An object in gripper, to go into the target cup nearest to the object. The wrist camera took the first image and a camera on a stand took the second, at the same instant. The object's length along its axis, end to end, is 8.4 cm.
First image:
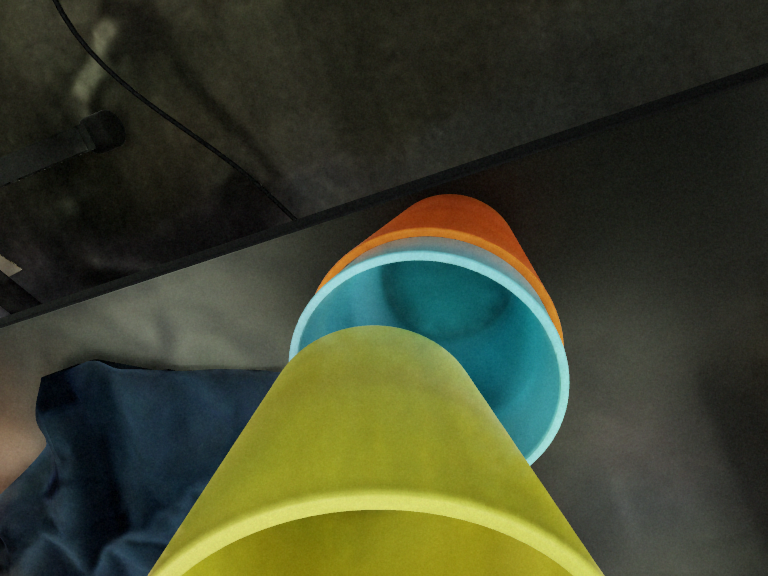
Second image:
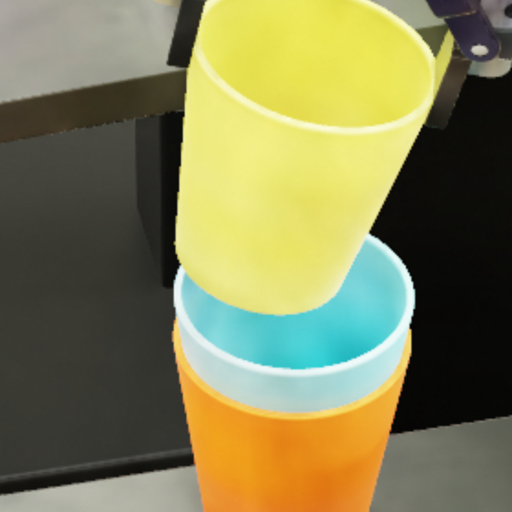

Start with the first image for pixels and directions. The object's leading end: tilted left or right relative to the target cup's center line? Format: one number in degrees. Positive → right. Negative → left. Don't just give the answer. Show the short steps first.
Leading end at [373, 420]
50 mm back along its center line: [374, 556]
If it were straight, that would be at [327, 566]
The difference has a component of 43.3 px right
At about 5.18 px/mm, that's 43.3 / 5.18 = 8.4 mm
Its rear end leans asin(8.4 / 50) = 10° that way, so its leading end points left
=> -10

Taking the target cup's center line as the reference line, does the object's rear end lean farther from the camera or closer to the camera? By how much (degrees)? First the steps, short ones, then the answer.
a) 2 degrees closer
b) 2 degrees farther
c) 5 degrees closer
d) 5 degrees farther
If it were straight, the object would be seen about 36° from end-on
It's seen about 31° from end-on
Its rear end leans 36 - 31 = 5° closer to the camera, so its leading end points farther from the camera
=> c

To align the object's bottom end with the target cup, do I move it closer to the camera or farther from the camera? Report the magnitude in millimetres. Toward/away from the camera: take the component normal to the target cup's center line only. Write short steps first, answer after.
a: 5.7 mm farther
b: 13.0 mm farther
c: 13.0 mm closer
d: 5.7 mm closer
The first image: leading end at [373, 420], target cup at [423, 384]
The second image: leading end at [258, 261], target cup at [293, 291]
Let g be the gap along the axis, d the offset away from the first image's camera, and s the offset to the right in the first image
s ≈ -10.5 mm
In the first image it looks 12.1 mm out along the axis: 0.53 g + 0.85 d + 0.05 s = 12.1
In the second image it looks 9.5 mm out along the axis: 0.75 g - 0.63 d - 0.2 s = 9.5
Solving: g = 14.7 mm, d = 5.7 mm
=> d

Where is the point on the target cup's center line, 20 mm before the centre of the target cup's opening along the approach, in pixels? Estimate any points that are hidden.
[414, 425]

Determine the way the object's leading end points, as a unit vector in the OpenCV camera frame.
[-0.02, -0.33, 0.94]

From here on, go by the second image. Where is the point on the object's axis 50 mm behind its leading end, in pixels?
[292, 139]

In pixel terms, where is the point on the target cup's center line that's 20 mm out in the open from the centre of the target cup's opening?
[295, 245]

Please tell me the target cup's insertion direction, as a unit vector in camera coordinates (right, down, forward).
[-0.02, 0.78, 0.62]

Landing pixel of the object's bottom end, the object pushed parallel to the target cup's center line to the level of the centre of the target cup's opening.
[257, 295]

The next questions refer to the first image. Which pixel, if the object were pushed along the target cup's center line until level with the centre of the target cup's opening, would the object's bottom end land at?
[383, 391]

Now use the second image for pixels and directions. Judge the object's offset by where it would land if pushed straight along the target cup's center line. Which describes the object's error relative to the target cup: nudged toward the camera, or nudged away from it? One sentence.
It's nudged toward the camera.

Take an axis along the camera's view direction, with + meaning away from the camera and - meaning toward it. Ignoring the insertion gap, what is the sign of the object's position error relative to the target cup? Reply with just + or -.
-
